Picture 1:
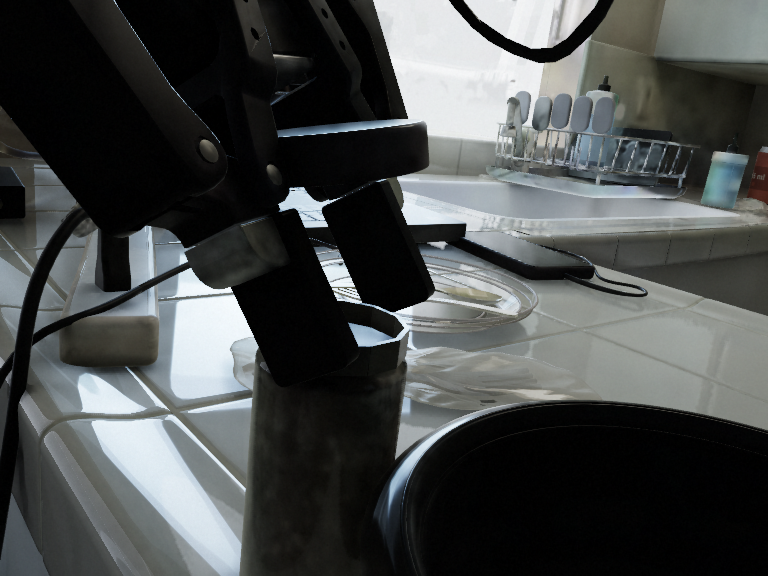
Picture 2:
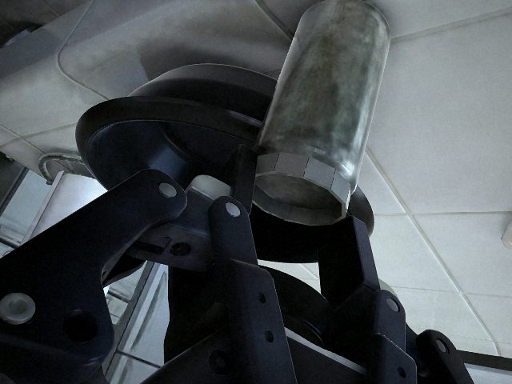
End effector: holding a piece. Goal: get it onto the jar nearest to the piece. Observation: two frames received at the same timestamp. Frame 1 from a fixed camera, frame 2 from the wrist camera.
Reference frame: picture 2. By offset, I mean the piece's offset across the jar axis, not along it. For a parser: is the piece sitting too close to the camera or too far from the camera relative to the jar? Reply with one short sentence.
It is too close to the camera.
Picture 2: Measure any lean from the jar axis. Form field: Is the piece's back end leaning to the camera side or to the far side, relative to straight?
The back end leans 12° to the camera side.
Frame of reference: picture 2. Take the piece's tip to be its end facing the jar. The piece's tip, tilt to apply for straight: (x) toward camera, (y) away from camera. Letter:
x
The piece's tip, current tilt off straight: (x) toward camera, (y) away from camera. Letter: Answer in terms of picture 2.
y
